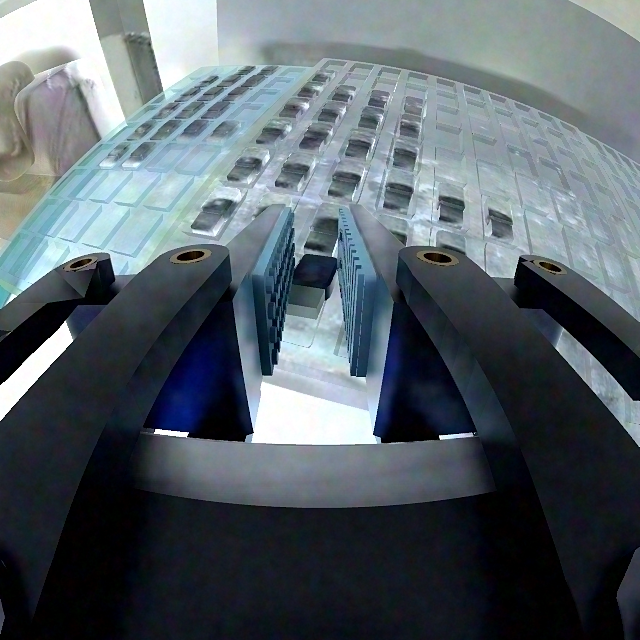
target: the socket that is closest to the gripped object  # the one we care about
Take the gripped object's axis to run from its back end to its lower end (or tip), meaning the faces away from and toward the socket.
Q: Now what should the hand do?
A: Swing the gripped object's back end 20° nearer to the camera, pivoting on its lower end. Move the gripped object 4.4 mm to the left and 2.3 mm further from the camera. Then slide it straight in.
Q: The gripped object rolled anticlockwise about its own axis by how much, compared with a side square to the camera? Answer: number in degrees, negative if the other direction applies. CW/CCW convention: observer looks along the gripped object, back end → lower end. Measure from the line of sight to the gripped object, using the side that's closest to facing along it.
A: -17
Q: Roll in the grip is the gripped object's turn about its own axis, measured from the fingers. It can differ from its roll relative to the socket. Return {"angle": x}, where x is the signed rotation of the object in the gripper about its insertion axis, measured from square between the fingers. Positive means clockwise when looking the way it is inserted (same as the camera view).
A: {"angle": 15}
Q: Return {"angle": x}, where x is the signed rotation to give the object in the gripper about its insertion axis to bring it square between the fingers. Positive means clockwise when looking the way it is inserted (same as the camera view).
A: {"angle": -15}
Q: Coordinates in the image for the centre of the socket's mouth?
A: (299,299)
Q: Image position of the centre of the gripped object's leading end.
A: (311,292)
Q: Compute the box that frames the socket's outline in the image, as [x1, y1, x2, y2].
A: [257, 259, 336, 348]
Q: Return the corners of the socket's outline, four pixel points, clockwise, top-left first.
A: (288,259), (336,270), (311,348), (257,333)
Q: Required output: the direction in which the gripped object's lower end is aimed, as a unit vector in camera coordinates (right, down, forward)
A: [0.00, 0.75, 0.66]
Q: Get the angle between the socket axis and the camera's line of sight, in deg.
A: 33°
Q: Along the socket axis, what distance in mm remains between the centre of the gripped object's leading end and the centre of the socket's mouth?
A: 7.7 mm
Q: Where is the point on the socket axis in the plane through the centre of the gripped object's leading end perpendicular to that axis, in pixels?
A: (298,288)
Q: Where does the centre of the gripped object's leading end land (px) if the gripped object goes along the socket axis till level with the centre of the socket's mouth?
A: (311,304)
